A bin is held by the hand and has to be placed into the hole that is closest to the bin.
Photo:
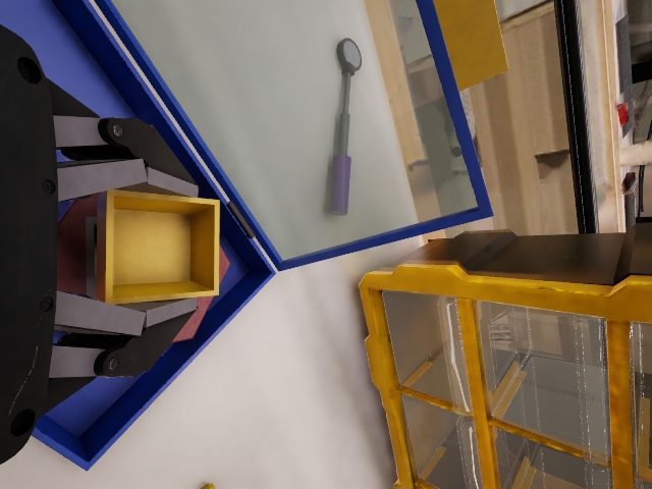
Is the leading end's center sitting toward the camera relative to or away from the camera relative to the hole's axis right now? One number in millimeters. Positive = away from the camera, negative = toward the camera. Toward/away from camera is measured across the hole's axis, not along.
-5
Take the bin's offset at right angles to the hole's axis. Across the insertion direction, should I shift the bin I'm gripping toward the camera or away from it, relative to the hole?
I should shift it away from the camera.
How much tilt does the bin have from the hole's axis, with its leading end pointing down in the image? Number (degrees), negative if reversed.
0
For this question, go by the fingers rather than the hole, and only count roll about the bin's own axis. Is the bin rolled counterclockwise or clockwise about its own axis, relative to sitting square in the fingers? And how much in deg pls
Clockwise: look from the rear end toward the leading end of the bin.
0 degrees
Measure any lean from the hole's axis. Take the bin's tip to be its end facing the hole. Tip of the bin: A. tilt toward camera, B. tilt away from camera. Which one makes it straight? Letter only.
A
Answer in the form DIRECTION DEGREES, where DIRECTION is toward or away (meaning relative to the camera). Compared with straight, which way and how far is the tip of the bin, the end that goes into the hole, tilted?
away 4
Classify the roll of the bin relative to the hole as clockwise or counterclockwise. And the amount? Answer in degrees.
Clockwise, 1 degree
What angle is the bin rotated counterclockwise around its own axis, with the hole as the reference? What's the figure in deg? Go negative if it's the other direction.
-1
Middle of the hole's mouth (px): (146, 267)
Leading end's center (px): (152, 247)
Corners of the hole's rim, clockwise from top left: (93, 223), (188, 226), (189, 304), (95, 317)
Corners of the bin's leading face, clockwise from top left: (97, 196), (199, 205), (198, 289), (96, 297)
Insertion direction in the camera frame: [-0.70, 0.01, 0.71]
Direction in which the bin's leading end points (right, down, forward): [-0.65, 0.01, 0.76]
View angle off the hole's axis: 16 degrees
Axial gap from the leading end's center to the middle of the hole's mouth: 25 mm
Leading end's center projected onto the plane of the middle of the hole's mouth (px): (137, 247)
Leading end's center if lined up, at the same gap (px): (161, 269)
